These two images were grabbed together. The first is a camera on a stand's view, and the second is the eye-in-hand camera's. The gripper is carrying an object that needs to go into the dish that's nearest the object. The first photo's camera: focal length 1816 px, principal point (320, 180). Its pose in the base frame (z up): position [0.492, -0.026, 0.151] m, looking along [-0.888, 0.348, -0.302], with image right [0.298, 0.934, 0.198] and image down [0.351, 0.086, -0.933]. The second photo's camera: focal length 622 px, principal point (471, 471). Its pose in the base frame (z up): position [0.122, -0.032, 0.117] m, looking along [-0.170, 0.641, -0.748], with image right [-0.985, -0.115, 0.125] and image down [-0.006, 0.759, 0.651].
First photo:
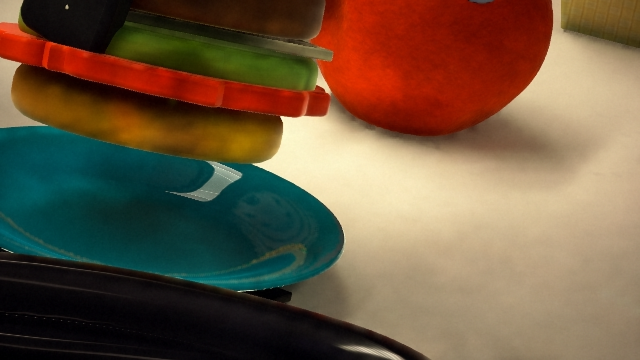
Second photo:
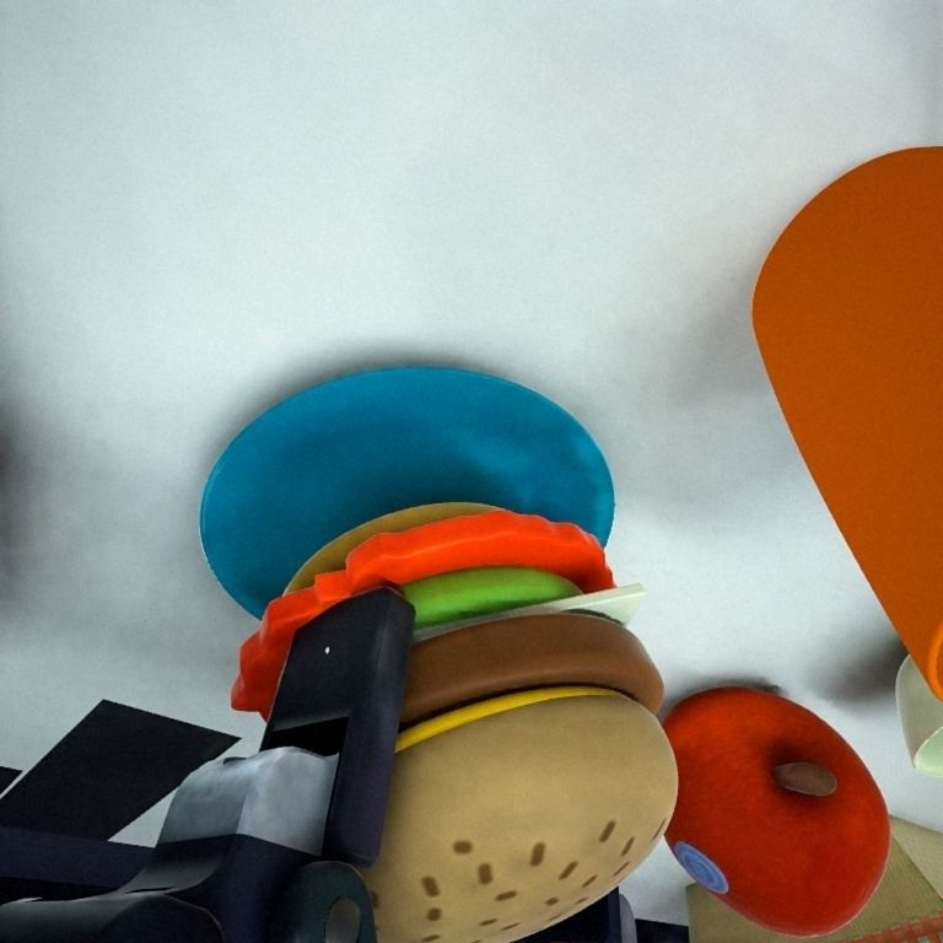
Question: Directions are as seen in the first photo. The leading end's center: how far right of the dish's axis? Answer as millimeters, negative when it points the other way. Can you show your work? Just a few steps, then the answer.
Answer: Leading end at (142, 136), dish at (136, 198)
Gap along the axis ≈ 15.2 mm
Pushed straight in, it lands at (131, 198)
Its miss has a component of 4.5 px left
Scale that way ≈ 4.36 px/mm
Offset = 4.5 / 4.36 = 1.0 mm
Final answer: -1.0

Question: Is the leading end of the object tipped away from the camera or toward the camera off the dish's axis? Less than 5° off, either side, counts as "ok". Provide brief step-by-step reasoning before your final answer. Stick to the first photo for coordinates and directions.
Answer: If it were straight, the object would be seen about 73° from end-on
It's seen about 83° from end-on
Its rear end leans 83 - 73 = 10° away from the camera, so its leading end points toward the camera
Final answer: toward

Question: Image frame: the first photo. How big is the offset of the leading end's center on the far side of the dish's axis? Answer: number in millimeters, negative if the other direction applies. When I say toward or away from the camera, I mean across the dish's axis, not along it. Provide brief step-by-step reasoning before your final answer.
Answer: The first photo: leading end at (142, 136), dish at (136, 198)
The second photo: leading end at (418, 588), dish at (416, 542)
Let g be the gap along the axis, d the offset away from the first photo's camera, and s the offset to the right in the first photo
s ≈ -1.0 mm
In the first photo it looks 14.1 mm out along the axis: 0.94 g + 0.33 d = 14.1
In the second photo it looks -0.3 mm across the axis (right is positive): 0.93 d - 0.37 s = -0.3
Solving: g = 15.3 mm, d = -0.7 mm
Final answer: -0.7

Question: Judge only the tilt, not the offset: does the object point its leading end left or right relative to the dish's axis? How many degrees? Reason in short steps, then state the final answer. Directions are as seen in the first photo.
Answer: Leading end at (142, 136)
30 mm back along its center line: (168, 6)
If it were straight, that would be at (165, 9)
The difference has a component of 2.7 px right
At about 4.49 px/mm, that's 2.7 / 4.49 = 0.6 mm
Its rear end leans asin(0.6 / 30) = 1° that way, so its leading end points left
Final answer: left, 1°
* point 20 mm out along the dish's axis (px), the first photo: (151, 116)
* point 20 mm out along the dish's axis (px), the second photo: (421, 609)
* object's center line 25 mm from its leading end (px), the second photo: (446, 691)
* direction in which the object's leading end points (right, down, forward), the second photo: [-0.28, -0.69, 0.67]
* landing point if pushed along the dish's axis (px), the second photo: (414, 539)

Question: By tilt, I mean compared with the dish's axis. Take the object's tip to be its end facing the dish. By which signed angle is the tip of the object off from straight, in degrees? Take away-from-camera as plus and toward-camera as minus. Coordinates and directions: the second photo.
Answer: -5°
